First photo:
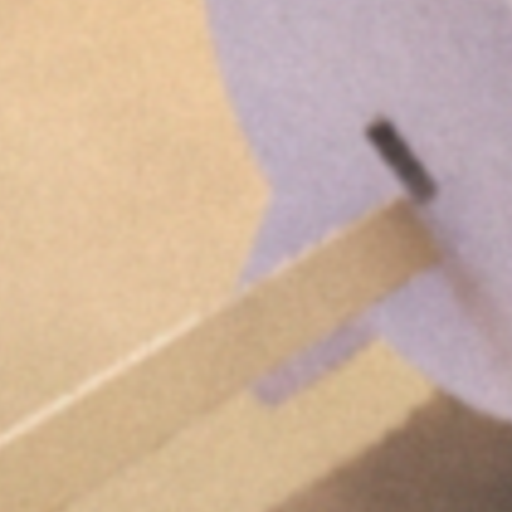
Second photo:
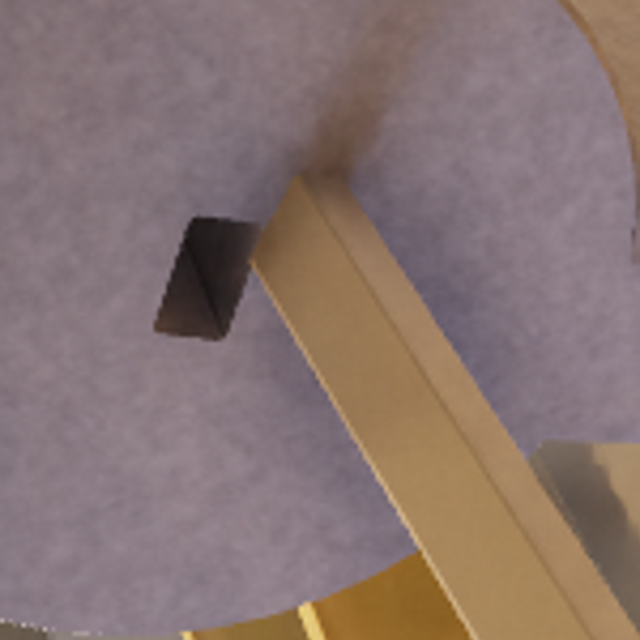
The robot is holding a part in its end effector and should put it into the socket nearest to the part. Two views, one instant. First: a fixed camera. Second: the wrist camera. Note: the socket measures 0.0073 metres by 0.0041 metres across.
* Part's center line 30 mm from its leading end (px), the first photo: [46, 474]
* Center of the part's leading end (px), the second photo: [298, 223]
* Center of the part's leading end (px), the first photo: [417, 227]
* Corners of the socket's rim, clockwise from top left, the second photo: [191, 214], [266, 224], [224, 342], [150, 332]
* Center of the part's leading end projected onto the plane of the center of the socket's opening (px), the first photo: [422, 224]
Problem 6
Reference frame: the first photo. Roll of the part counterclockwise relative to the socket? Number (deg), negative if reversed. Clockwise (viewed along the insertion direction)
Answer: -10
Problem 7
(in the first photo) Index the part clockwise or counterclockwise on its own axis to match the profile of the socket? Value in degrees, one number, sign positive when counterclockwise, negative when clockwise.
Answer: 10
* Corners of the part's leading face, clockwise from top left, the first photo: [387, 198], [401, 190], [446, 257], [432, 263]
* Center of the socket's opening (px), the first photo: [401, 160]
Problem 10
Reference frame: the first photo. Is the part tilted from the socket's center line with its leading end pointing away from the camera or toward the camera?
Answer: Toward
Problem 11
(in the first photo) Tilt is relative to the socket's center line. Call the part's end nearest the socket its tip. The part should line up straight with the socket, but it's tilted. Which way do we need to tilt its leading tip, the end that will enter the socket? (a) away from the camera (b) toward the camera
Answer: a
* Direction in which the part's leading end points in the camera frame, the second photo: [-0.44, -0.50, 0.75]
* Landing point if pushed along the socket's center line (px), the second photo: [295, 218]
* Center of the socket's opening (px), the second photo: [208, 278]
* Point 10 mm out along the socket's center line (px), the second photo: [252, 388]
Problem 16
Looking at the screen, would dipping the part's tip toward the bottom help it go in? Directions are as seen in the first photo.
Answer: Yes
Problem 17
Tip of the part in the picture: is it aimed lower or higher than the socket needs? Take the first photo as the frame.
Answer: higher
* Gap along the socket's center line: 0 mm
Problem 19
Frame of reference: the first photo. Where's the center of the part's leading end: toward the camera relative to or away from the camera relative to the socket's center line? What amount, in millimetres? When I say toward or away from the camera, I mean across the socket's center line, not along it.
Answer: Away, 3 mm
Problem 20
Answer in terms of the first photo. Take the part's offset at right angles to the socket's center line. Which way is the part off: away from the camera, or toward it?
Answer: away
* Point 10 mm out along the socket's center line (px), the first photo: [287, 224]
